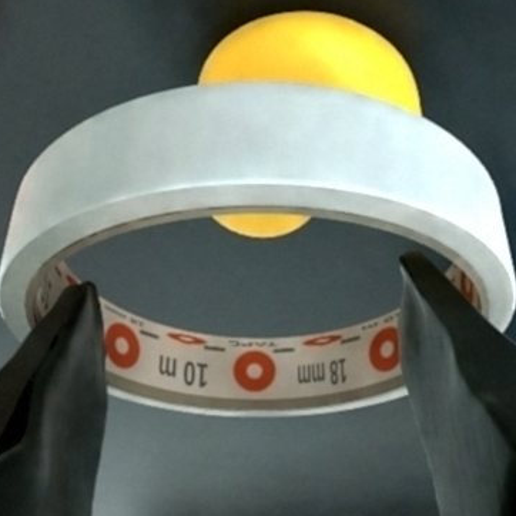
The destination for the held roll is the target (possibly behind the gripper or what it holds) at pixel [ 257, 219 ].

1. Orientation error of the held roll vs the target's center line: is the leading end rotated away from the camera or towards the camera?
towards
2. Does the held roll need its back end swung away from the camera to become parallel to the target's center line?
no
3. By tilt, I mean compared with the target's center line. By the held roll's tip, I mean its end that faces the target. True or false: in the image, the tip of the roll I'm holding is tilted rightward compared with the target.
False
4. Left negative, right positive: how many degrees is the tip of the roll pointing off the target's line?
-4.0°
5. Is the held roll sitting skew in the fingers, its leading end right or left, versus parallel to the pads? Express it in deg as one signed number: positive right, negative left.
+4.2
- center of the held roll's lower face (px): (257, 250)
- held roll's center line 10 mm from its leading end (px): (257, 298)
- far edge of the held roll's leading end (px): (246, 348)
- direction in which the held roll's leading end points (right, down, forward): [0.00, -0.85, 0.53]
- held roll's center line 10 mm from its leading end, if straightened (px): (253, 295)
